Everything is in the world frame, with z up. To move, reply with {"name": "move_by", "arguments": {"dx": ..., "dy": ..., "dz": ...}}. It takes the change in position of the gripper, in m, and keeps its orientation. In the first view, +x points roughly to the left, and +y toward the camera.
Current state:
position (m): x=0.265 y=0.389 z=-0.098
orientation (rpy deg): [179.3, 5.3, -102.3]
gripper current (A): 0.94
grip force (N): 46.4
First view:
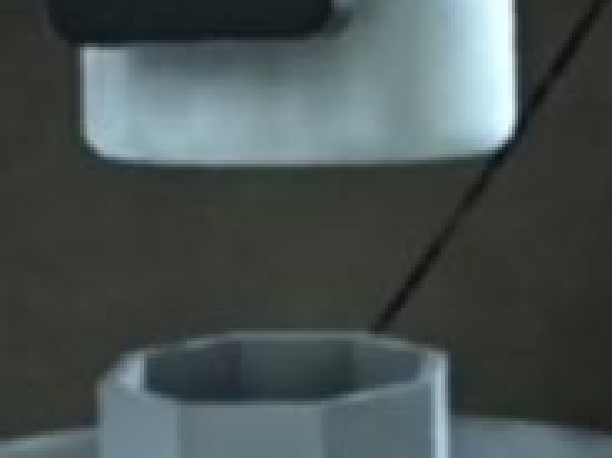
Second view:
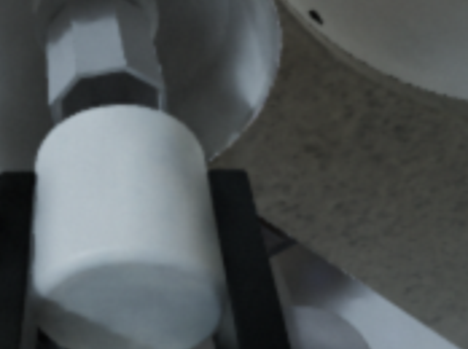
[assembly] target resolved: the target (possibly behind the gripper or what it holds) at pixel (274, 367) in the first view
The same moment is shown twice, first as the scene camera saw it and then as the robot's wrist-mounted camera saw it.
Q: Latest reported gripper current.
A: 0.94 A
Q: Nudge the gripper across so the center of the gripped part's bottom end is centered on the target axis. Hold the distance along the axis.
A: {"name": "move_by", "arguments": {"dx": 0.003, "dy": -0.001, "dz": 0.000}}
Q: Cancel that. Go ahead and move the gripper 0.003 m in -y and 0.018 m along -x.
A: {"name": "move_by", "arguments": {"dx": -0.018, "dy": -0.003, "dz": 0.000}}
